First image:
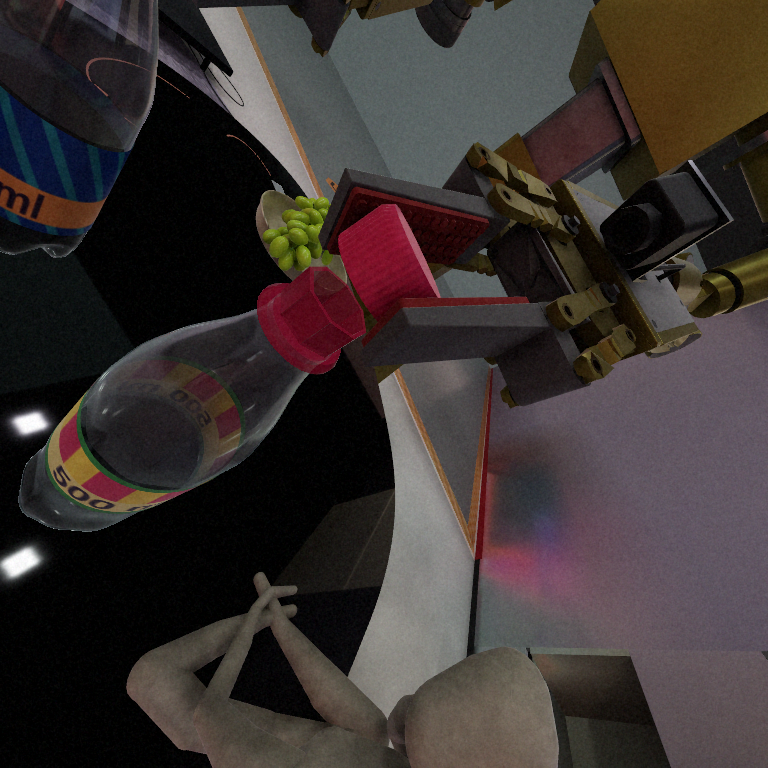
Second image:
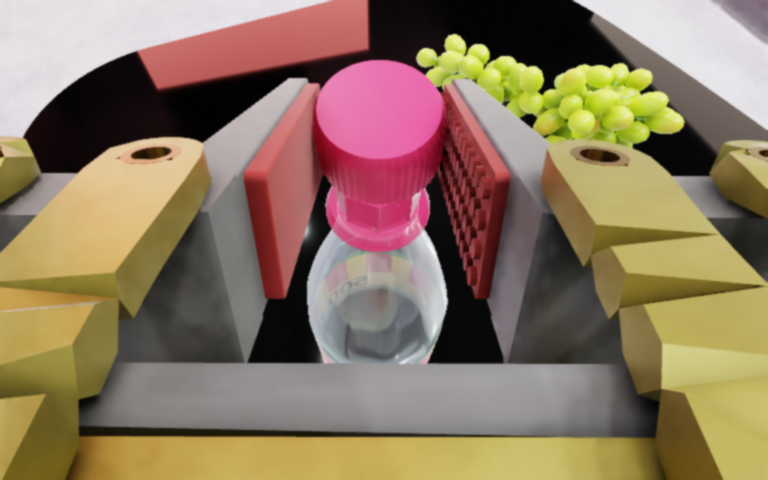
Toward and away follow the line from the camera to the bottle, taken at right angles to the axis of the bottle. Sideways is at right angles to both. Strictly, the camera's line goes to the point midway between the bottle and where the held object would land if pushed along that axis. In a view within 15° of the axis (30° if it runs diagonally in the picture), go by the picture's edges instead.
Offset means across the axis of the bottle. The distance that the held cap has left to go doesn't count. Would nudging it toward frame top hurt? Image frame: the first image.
No
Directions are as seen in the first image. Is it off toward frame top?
No
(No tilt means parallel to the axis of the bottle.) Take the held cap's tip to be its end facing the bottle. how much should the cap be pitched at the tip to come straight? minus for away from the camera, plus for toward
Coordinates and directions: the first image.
-5°
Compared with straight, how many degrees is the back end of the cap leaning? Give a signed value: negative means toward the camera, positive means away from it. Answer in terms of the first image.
+5°
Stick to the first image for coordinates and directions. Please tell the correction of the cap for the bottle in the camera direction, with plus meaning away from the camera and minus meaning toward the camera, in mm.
-2.2 mm
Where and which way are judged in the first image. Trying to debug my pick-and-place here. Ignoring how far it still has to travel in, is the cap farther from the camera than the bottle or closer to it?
Farther
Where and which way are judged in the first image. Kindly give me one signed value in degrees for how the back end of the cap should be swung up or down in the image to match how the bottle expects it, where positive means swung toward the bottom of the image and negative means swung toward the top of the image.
-4°
